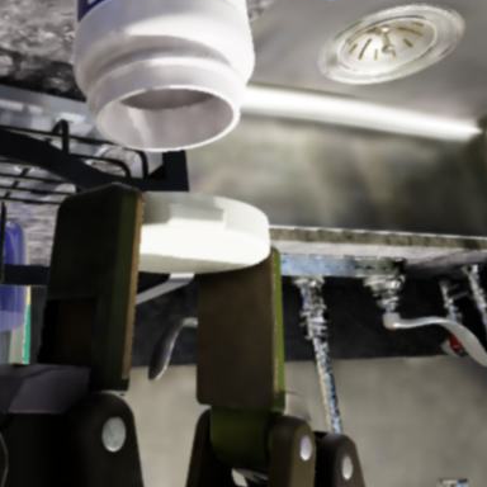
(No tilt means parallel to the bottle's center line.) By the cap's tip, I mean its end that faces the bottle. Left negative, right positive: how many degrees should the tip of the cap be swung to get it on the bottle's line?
-5°

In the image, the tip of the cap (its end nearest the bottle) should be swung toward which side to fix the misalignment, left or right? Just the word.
left

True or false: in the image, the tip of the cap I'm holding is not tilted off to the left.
True

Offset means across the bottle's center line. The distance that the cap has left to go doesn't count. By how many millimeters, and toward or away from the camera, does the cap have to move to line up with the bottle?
2.7 mm away from the camera.

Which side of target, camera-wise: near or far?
Near.
